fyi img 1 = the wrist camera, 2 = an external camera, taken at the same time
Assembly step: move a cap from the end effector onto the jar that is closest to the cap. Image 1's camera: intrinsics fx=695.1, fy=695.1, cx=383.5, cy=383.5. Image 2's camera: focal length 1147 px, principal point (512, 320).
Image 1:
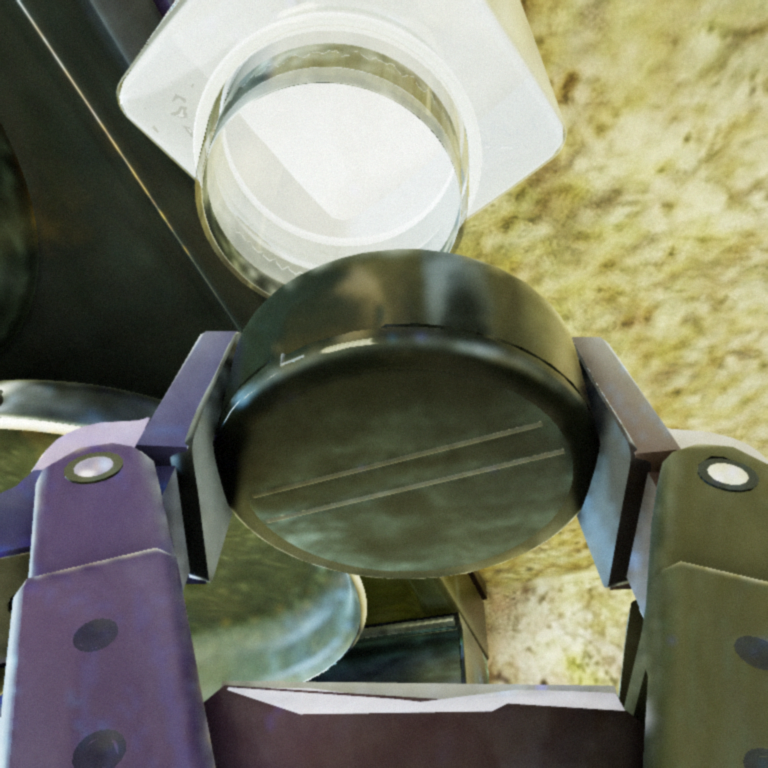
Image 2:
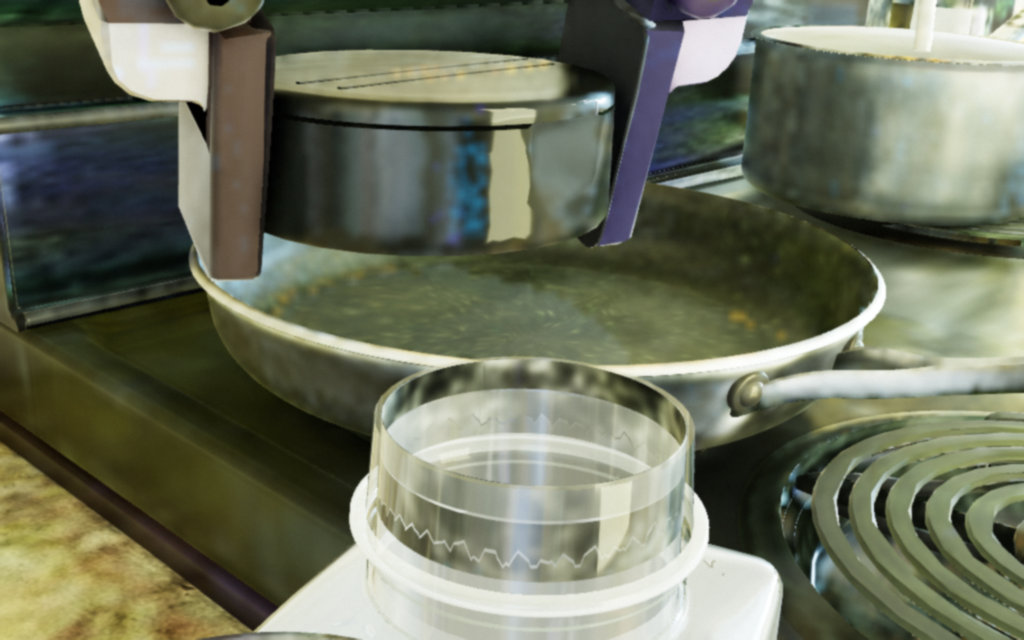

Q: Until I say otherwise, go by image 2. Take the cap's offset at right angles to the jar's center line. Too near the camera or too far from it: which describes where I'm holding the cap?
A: Too far from it.
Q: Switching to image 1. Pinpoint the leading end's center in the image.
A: (404, 388)
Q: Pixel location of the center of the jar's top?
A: (332, 212)
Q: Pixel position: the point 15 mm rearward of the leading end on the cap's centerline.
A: (405, 461)
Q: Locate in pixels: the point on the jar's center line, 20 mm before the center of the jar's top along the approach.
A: (322, 280)
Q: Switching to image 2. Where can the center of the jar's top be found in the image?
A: (534, 414)
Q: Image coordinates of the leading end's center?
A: (422, 204)
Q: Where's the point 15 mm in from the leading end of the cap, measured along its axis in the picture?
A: (423, 102)
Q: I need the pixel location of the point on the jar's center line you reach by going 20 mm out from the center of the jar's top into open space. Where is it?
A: (540, 289)
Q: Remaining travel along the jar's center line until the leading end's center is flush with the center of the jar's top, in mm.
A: 30.4 mm
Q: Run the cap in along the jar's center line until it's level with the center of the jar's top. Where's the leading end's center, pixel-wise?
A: (419, 393)
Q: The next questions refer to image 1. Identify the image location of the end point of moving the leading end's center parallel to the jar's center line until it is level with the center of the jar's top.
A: (404, 275)
